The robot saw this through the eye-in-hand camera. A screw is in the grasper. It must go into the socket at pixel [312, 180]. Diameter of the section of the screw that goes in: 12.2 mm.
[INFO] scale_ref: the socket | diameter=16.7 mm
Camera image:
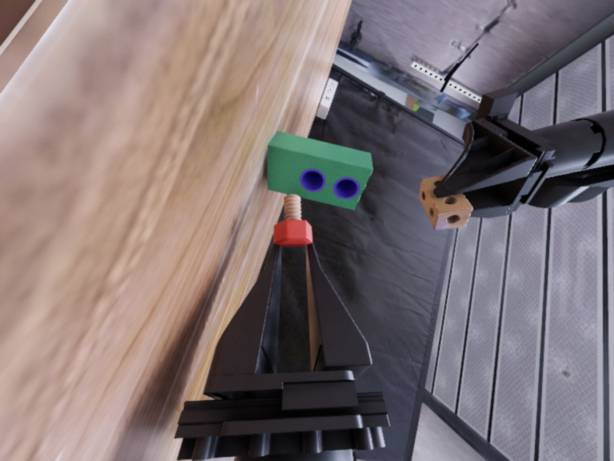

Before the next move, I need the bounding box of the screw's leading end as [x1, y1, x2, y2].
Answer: [283, 193, 300, 201]
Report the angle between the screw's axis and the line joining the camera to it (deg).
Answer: 62 degrees
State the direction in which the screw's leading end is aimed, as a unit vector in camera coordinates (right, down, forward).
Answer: [-0.05, -0.95, 0.31]
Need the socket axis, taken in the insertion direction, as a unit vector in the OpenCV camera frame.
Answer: [0.16, -0.72, 0.67]
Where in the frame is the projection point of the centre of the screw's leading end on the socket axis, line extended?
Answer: (308, 197)
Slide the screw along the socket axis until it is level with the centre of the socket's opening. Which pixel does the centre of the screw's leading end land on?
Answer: (298, 180)
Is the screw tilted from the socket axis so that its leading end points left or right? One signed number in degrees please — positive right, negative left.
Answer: -18
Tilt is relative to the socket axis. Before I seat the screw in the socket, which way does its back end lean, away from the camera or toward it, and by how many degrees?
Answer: Away from the camera, by 22 degrees.
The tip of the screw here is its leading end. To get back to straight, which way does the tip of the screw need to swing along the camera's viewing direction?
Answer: Away from the camera
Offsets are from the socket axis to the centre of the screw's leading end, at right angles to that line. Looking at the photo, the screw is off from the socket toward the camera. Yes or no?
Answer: No
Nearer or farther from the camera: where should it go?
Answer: nearer
